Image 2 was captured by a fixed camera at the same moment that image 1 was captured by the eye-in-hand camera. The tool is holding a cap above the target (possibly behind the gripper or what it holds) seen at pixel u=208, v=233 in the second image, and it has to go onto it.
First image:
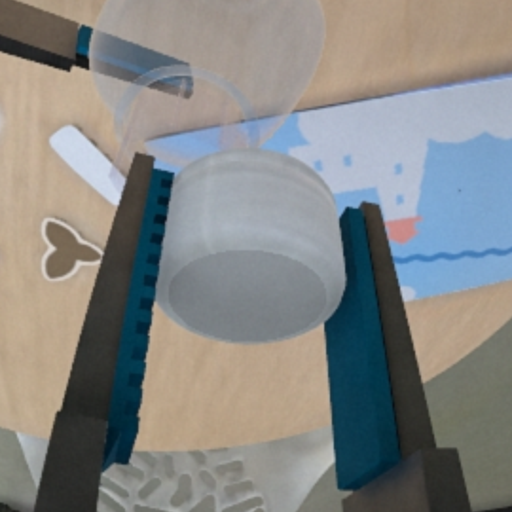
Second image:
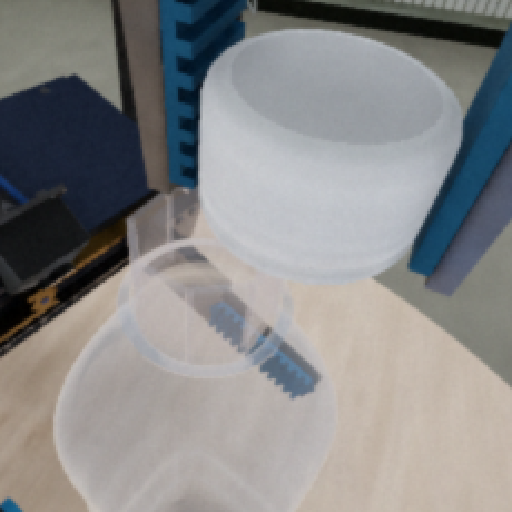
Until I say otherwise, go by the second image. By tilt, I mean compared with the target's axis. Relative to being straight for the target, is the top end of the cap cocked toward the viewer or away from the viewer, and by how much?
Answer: Toward the viewer, 3°
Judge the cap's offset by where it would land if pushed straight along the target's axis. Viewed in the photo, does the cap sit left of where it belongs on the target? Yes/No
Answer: No
